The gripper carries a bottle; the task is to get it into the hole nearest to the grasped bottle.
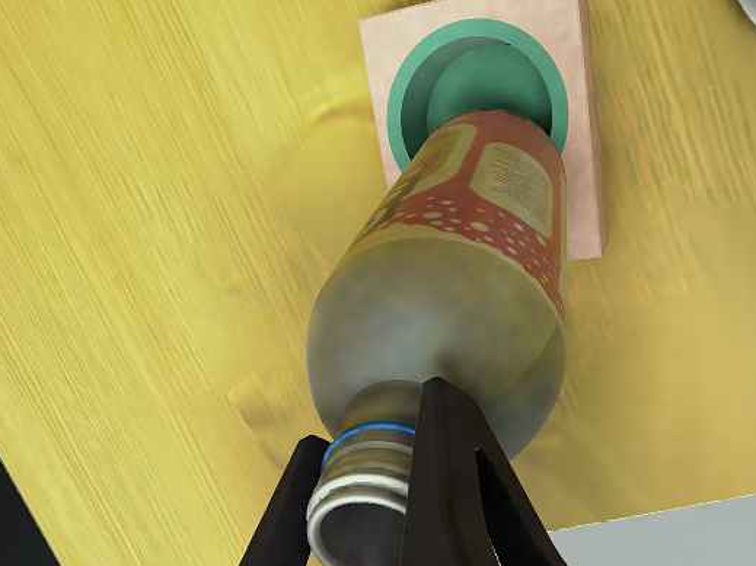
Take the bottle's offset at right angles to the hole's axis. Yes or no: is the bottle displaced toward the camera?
Yes
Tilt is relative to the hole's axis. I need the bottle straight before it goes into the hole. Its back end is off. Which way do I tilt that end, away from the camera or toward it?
Away from the camera.
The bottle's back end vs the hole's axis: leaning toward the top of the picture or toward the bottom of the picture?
Down
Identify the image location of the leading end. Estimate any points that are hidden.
[488, 186]
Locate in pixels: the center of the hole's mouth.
[473, 121]
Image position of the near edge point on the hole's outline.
[551, 104]
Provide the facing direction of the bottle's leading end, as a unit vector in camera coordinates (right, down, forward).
[0.17, -0.50, 0.85]
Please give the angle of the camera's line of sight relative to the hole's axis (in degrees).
16 deg
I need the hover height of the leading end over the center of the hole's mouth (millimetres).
10.9 mm
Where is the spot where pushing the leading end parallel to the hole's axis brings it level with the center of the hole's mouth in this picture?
[494, 183]
